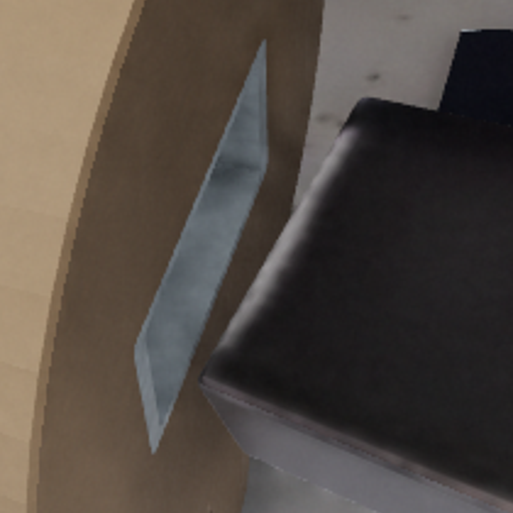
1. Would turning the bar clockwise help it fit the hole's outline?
Yes.
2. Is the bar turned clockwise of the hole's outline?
No.
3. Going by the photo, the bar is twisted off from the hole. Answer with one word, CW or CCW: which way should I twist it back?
CW
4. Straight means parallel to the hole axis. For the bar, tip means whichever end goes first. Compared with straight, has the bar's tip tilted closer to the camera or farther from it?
Farther from the camera.
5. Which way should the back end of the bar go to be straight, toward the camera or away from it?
Away from the camera, by 13°.
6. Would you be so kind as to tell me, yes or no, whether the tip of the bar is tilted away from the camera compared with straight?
Yes
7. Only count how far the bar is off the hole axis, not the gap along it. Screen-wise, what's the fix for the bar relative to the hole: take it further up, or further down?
Take it further up on the screen.
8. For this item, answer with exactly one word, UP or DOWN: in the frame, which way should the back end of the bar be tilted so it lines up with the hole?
UP
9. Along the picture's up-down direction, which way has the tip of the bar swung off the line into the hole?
Upward
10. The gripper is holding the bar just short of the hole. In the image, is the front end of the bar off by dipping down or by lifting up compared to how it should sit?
up
